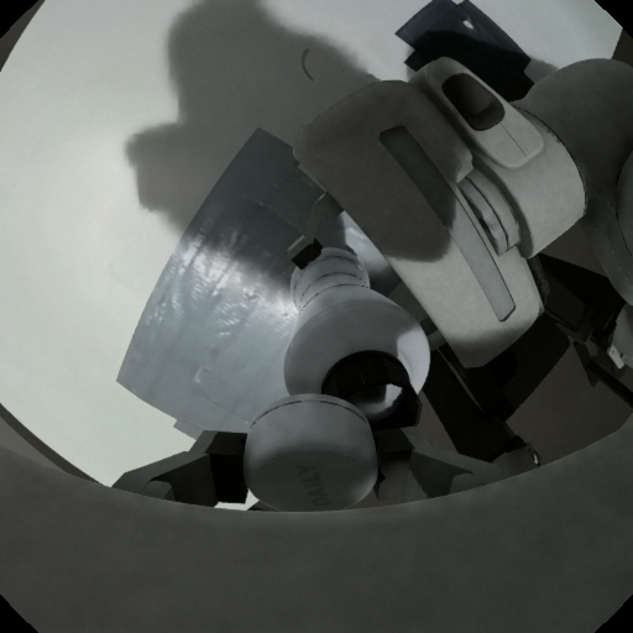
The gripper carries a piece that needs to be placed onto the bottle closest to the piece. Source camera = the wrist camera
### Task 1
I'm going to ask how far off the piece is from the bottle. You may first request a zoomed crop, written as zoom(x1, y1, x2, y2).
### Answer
zoom(70, 273, 430, 633)
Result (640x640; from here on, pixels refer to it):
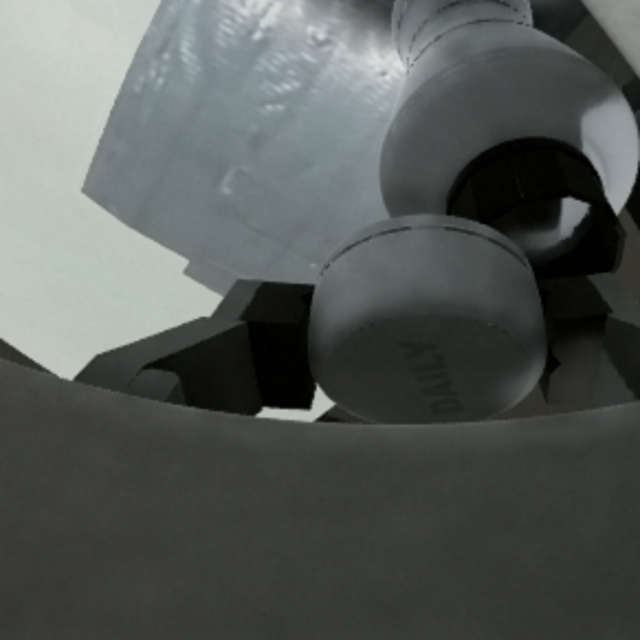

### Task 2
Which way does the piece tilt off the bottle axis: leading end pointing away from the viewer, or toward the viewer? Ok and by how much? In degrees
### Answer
away, 1 degree

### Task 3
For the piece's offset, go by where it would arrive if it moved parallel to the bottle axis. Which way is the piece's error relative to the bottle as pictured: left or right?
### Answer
Left
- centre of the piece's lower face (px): (425, 298)
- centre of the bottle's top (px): (543, 262)
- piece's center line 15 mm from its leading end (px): (427, 361)
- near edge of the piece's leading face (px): (401, 214)
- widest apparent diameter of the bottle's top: 175 px
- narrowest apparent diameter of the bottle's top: 121 px
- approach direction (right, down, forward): [-0.06, -0.38, 0.92]
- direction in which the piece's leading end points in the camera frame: [-0.04, -0.37, 0.93]
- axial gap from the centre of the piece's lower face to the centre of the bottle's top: 5.9 mm
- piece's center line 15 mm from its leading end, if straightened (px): (429, 362)
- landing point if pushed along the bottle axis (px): (424, 276)
